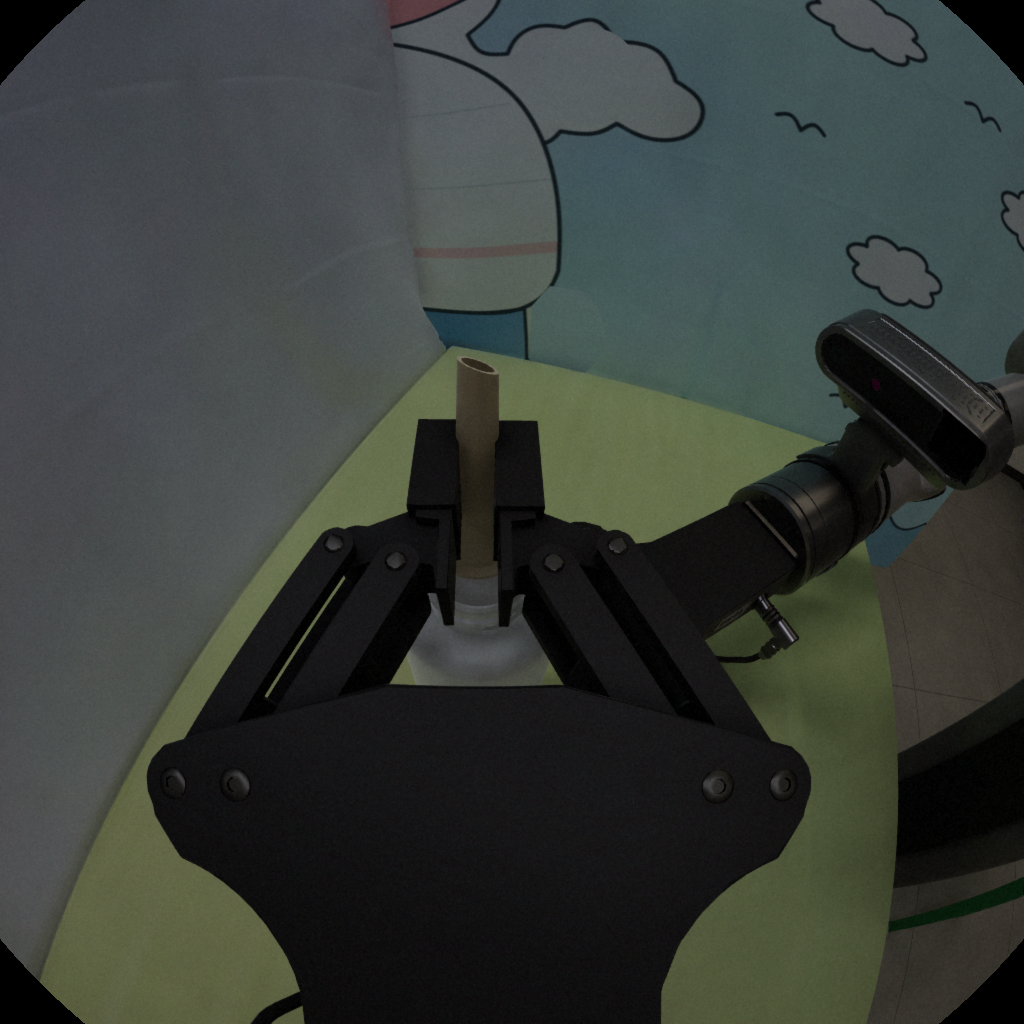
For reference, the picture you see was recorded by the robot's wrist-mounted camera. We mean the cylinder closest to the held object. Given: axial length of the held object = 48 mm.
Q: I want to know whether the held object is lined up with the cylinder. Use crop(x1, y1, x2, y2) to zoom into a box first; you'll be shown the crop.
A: crop(300, 320, 690, 710)
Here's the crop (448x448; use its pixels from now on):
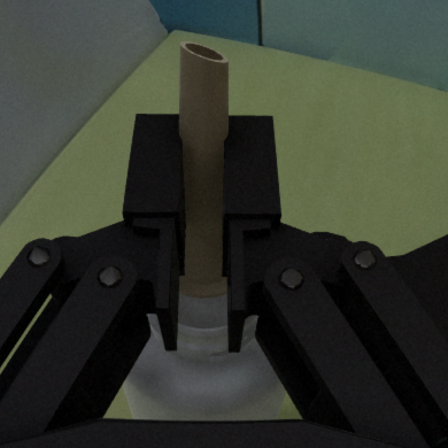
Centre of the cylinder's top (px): (205, 281)
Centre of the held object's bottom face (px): (203, 251)
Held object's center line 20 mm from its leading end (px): (203, 183)
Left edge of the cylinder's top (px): (144, 280)
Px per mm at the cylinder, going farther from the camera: 4.2
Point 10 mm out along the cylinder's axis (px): (205, 248)
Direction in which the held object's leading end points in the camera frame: [-0.06, 0.63, 0.78]
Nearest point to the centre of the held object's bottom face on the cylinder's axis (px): (205, 277)
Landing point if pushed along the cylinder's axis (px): (203, 255)

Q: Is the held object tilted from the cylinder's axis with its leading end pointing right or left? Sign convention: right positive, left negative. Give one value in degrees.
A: 0

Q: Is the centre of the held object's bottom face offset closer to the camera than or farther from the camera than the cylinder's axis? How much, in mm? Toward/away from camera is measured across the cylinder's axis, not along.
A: 7 mm farther

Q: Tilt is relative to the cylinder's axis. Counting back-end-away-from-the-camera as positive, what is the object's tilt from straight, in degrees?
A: -4 degrees

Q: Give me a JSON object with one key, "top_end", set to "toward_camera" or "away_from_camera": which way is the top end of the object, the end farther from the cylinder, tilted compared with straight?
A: {"top_end": "toward_camera"}
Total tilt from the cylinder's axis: 4°
